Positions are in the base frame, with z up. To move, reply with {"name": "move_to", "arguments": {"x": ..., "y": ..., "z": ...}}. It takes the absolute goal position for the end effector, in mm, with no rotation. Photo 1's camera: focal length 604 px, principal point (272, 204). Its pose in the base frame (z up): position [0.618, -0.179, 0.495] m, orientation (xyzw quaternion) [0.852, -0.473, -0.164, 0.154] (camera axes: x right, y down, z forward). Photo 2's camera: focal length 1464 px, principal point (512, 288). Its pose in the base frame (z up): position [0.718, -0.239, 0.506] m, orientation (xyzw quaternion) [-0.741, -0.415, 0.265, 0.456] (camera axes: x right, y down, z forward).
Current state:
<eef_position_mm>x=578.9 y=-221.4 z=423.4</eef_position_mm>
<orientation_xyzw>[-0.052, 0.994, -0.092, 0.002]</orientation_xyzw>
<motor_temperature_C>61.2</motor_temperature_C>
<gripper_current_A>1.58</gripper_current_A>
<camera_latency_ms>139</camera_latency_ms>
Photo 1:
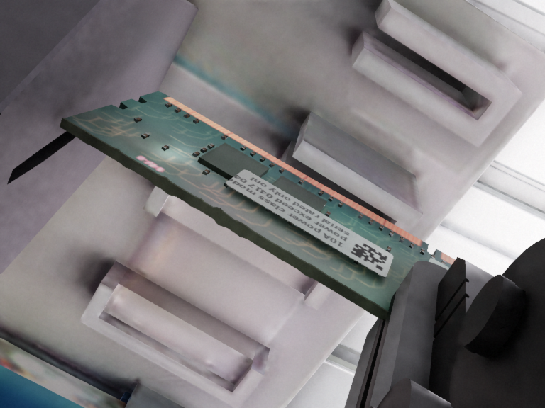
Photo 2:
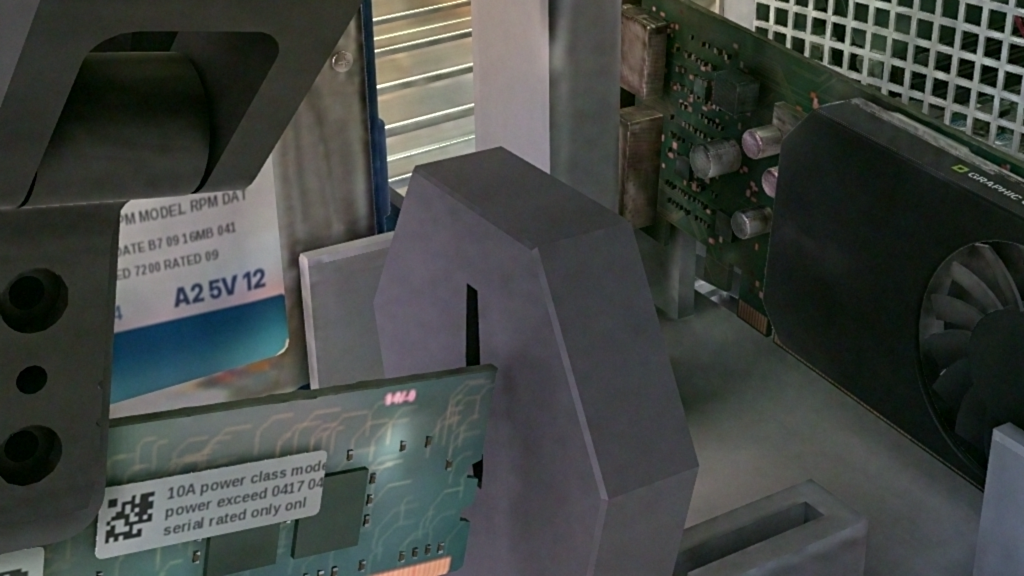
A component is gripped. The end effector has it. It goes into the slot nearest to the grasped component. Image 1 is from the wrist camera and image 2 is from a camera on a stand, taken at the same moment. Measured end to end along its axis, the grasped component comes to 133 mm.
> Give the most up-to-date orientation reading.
[-0.052, 0.994, -0.092, 0.002]
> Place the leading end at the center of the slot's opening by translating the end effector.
{"name": "move_to", "arguments": {"x": 570.6, "y": -217.0, "z": 430.4}}
